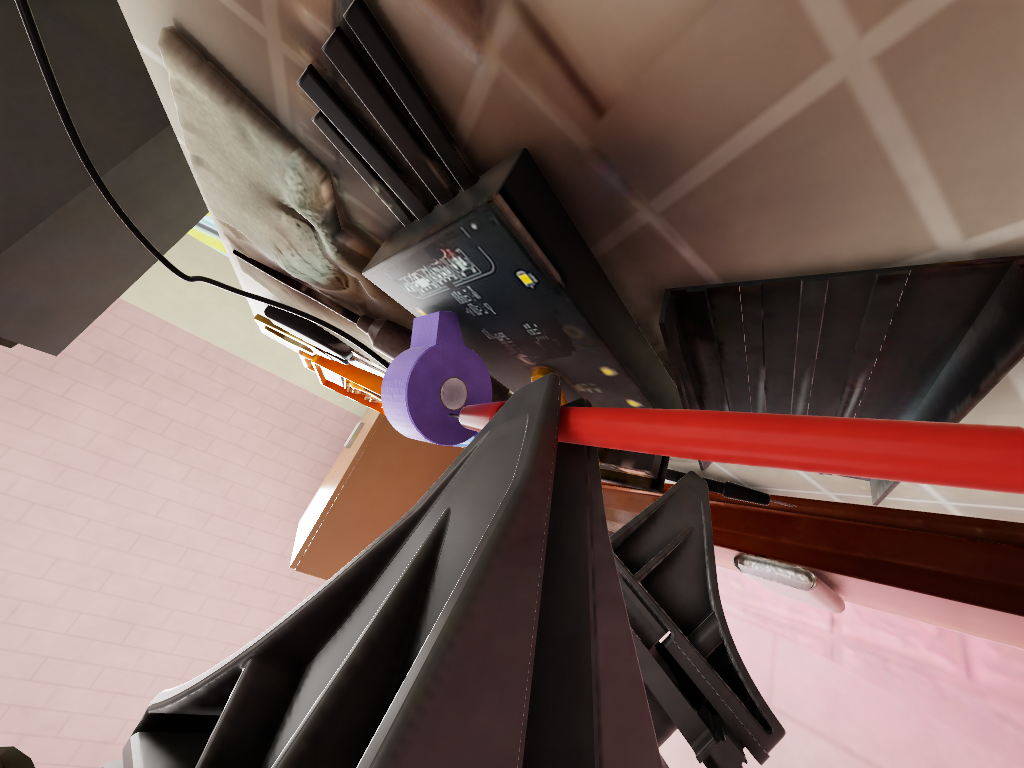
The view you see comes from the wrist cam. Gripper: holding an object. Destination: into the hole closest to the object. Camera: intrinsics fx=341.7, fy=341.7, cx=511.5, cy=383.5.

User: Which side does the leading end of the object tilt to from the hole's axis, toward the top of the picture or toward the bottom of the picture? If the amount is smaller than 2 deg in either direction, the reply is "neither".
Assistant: neither
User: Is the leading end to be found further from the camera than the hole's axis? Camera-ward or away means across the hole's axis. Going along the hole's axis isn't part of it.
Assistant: No
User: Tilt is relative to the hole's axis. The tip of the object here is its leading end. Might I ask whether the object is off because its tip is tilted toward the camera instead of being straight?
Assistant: No
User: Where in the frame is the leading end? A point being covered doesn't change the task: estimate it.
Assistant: (448, 415)
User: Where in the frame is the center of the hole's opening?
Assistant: (454, 393)
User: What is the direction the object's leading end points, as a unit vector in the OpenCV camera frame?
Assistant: [-0.60, 0.04, 0.80]
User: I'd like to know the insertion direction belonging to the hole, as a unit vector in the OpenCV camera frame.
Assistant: [-0.71, 0.00, 0.71]
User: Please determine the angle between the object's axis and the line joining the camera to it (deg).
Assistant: 26 deg
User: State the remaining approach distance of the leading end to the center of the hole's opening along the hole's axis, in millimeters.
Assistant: 2 mm
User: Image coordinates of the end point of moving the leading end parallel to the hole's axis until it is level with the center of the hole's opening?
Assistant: (445, 414)
